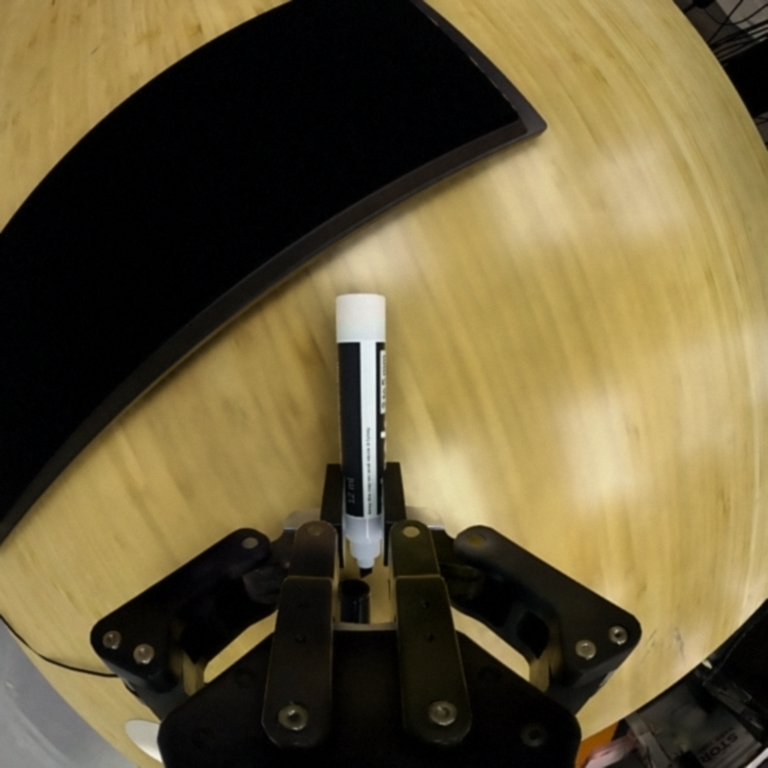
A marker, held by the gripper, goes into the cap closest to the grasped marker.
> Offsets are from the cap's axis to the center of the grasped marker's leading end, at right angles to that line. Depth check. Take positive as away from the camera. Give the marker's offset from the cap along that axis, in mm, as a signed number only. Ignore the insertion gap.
-5
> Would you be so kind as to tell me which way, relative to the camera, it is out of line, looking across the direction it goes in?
Toward the camera
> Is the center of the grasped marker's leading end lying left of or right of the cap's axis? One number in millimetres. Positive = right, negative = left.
4
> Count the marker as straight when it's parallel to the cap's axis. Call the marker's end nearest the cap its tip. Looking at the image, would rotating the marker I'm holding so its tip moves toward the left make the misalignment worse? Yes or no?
No
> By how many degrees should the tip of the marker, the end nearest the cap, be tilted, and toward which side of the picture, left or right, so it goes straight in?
5° to the left
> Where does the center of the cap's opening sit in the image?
(353, 587)
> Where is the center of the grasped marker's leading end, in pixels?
(364, 577)
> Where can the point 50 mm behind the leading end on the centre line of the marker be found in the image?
(360, 467)
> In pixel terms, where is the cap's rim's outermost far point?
(354, 579)
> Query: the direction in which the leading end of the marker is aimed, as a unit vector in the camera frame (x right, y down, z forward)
[0.01, 1.00, 0.09]
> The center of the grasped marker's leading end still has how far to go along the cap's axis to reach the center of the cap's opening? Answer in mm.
10 mm
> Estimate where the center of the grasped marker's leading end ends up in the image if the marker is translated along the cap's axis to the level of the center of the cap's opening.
(362, 595)
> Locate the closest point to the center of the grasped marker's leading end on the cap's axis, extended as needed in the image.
(354, 570)
